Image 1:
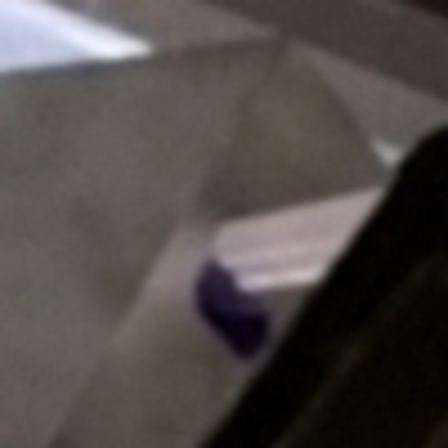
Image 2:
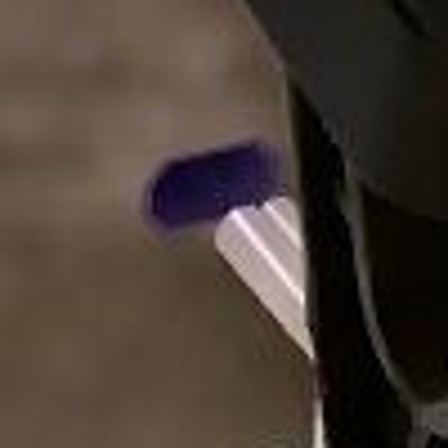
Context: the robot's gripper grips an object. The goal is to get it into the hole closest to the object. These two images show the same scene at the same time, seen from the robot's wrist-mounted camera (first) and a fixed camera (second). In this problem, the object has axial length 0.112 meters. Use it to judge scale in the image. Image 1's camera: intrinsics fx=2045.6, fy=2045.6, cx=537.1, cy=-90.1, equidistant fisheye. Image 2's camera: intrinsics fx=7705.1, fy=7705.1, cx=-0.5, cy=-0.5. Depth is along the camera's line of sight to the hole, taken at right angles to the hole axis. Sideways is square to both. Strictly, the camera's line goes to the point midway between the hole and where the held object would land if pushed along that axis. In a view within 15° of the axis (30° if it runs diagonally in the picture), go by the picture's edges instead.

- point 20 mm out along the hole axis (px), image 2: (397, 370)
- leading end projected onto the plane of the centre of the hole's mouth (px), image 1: (230, 258)
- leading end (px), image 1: (240, 257)
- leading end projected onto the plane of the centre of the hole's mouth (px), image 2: (248, 218)

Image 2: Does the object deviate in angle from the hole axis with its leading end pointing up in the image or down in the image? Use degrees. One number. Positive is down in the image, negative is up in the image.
-3
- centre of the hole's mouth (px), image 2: (210, 187)
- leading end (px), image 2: (256, 225)

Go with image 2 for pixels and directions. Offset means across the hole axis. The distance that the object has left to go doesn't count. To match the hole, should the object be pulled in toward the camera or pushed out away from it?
Pulled in

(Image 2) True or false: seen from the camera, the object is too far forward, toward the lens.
False
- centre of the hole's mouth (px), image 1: (234, 312)
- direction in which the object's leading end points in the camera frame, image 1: [-0.83, 0.24, 0.50]

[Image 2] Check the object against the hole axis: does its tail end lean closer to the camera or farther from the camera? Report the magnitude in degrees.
farther, 7 degrees
